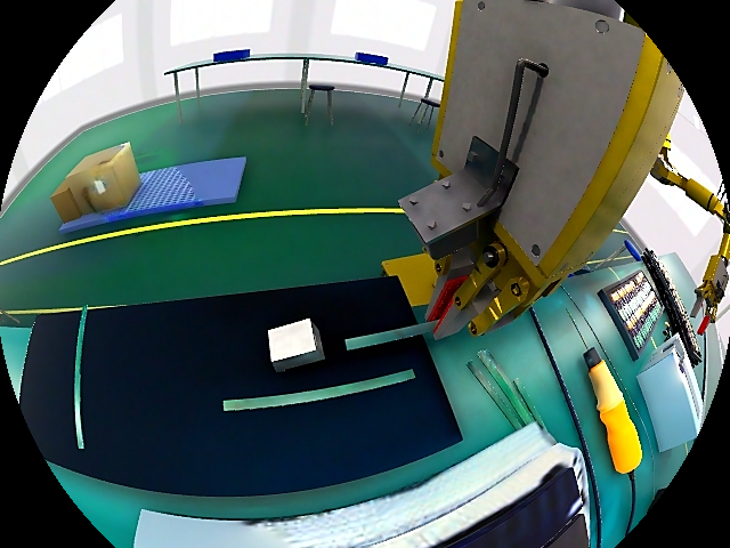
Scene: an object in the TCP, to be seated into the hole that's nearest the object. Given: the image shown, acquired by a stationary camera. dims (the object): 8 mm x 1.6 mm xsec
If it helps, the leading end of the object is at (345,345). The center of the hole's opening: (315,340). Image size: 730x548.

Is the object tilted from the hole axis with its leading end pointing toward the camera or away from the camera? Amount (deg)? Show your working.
If it were straight, the object would be seen about 84° from end-on
It's seen about 104° from end-on
Its rear end leans 104 - 84 = 20° away from the camera, so its leading end points toward the camera
Answer: toward, 20°
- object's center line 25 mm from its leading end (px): (378,338)
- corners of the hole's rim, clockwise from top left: (313,333), (314,335), (317,346), (316,345)
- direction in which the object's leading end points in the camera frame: [-0.93, 0.10, -0.35]
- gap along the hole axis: 18.8 mm
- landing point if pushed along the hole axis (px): (320,352)
